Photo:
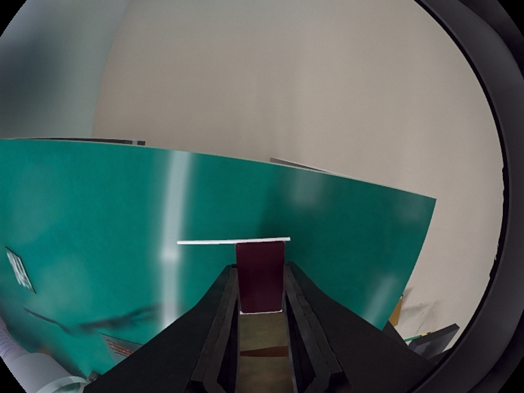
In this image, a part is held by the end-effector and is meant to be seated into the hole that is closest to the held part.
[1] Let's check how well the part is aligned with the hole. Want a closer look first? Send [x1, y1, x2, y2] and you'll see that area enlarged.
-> [60, 123, 330, 393]
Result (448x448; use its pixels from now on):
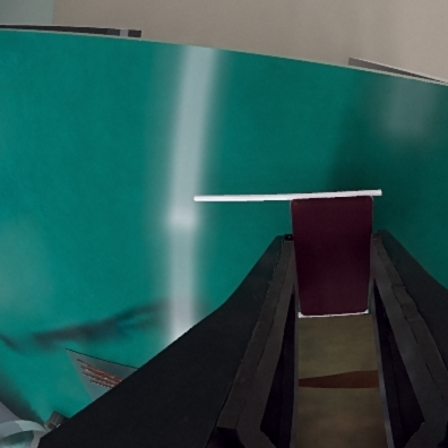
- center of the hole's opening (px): [352, 379]
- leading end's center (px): [298, 316]
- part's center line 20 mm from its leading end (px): [293, 267]
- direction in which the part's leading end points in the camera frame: [0.02, 0.98, 0.20]
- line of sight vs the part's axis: 47°
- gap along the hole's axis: 27.5 mm
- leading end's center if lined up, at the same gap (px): [358, 329]
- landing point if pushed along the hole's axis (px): [299, 366]
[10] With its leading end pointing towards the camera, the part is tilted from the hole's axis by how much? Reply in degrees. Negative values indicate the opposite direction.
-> 0
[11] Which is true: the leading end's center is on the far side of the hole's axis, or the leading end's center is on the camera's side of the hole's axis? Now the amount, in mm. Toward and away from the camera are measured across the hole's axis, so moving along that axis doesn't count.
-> 5.1 mm to the far side
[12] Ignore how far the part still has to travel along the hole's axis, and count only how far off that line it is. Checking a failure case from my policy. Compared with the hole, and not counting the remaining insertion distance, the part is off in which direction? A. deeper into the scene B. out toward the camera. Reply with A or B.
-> A
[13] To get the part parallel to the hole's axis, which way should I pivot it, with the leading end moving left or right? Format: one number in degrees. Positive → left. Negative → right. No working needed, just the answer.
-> 4
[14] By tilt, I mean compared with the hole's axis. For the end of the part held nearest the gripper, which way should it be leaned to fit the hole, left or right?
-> right
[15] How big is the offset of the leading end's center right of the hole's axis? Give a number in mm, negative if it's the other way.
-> -19.0
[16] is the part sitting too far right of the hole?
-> no
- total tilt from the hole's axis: 4°
